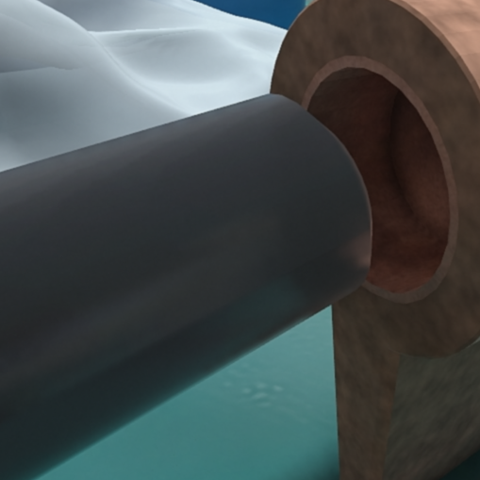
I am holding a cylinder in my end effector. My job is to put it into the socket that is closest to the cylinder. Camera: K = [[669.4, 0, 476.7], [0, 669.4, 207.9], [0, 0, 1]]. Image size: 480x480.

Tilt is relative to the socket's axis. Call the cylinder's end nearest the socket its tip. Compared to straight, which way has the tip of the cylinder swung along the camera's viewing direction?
Toward the camera

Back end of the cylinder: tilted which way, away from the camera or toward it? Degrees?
Away from the camera, 4°

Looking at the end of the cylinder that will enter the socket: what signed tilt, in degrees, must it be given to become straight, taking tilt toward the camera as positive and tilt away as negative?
-4°

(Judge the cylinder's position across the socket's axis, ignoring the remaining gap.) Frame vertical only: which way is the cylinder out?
Toward the top

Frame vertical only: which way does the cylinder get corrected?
Toward the bottom

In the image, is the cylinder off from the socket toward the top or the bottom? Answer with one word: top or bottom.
top

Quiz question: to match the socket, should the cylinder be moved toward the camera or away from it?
Toward it

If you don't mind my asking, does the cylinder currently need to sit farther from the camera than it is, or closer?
closer

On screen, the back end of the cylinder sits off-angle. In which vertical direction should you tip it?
Up
